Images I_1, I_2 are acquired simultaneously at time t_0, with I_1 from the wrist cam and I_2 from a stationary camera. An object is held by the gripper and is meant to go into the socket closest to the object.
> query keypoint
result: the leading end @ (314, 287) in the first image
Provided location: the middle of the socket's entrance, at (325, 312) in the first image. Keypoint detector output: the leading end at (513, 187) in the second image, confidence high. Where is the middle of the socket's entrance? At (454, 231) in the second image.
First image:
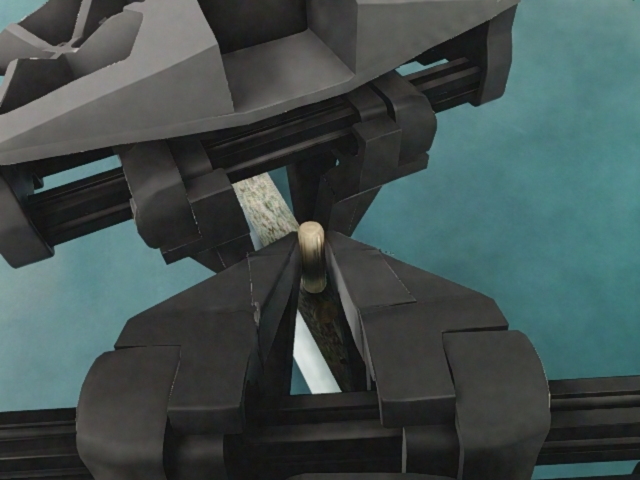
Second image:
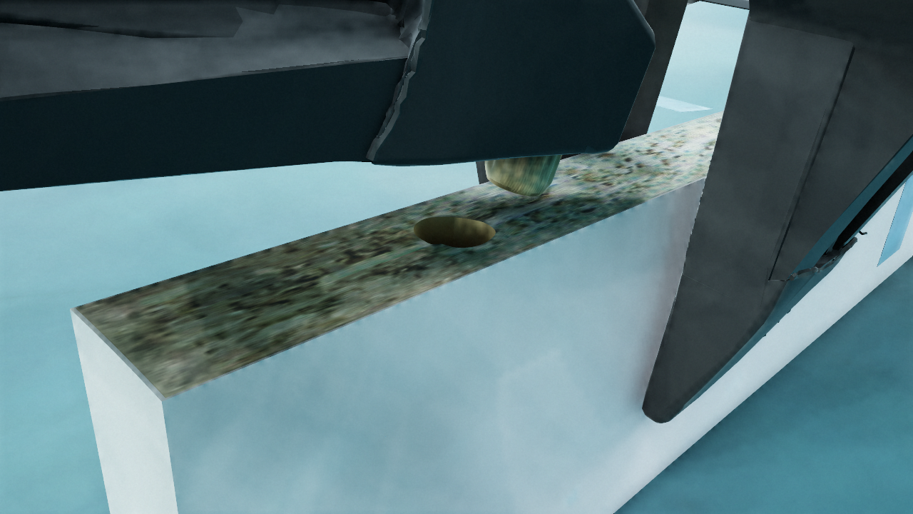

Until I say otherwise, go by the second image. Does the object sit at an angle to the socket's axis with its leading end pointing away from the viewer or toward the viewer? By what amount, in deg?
Toward, 7 degrees

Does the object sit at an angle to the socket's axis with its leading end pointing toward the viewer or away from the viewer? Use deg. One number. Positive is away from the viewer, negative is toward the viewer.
-7

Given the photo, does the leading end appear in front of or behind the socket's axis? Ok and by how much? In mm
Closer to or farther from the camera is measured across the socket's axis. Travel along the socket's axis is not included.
Behind, 6.3 mm

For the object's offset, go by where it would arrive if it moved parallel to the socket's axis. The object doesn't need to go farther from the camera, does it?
No, it doesn't.

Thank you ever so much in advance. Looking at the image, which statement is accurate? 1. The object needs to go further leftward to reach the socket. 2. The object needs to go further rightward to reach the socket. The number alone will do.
1

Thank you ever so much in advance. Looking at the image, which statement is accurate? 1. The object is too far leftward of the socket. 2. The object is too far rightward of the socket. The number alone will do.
2

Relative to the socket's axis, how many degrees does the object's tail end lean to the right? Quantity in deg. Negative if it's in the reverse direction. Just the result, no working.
13

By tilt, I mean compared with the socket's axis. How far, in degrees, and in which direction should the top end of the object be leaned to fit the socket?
13° to the left
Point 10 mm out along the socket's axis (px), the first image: (325, 294)
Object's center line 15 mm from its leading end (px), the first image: (312, 251)
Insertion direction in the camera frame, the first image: [0.03, 0.64, 0.77]
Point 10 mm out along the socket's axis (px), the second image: (461, 136)
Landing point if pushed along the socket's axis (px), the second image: (510, 212)
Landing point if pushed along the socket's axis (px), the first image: (315, 292)

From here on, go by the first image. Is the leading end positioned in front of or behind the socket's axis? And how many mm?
Behind, 7.9 mm

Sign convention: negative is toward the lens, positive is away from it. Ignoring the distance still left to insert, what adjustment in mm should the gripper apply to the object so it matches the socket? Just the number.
-7.9

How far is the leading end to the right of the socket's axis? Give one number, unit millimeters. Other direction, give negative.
-3.2
